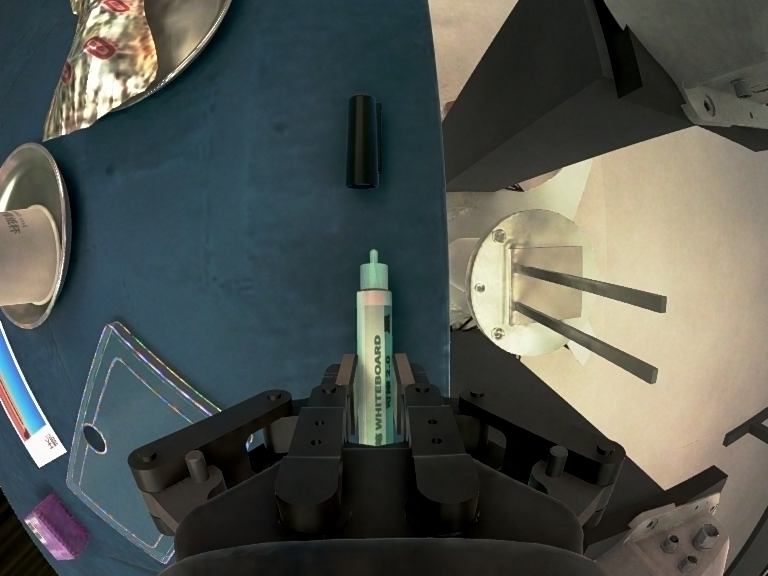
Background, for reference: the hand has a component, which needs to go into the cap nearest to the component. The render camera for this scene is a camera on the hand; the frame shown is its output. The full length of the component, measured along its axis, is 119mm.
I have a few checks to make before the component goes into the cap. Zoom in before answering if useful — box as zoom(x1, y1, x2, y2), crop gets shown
zoom(290, 140, 510, 360)
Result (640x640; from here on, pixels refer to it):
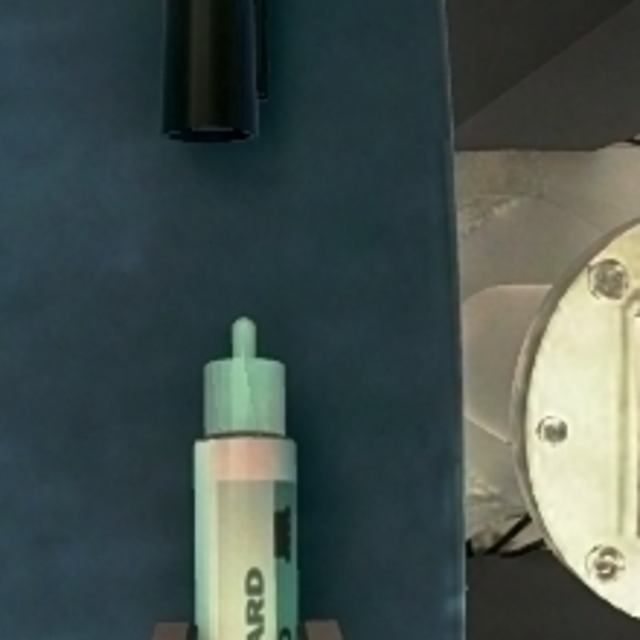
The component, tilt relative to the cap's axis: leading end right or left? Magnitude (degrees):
0 degrees
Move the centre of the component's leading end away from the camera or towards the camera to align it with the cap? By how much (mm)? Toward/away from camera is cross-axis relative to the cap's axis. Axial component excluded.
Hard to tell from this view: probably between 7.0 mm towards and 7.0 mm away. A closer look or another angle would help.
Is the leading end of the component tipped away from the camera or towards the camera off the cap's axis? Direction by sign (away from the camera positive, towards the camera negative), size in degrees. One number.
15
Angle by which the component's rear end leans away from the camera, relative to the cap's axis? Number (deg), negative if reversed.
-15
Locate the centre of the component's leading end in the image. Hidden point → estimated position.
(243, 318)
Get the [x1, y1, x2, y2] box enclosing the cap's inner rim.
[167, 129, 251, 142]
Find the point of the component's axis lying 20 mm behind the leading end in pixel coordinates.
(245, 441)
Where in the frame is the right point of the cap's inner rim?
(251, 135)
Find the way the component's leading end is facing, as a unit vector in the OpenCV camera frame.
[-0.01, -0.99, 0.12]
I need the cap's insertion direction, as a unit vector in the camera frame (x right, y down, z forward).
[-0.01, -0.99, -0.14]
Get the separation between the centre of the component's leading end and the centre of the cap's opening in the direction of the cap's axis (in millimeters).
30.2 mm
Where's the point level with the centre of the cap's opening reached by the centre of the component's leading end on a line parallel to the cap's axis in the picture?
(241, 131)
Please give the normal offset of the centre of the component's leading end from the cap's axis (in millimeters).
7.0 mm
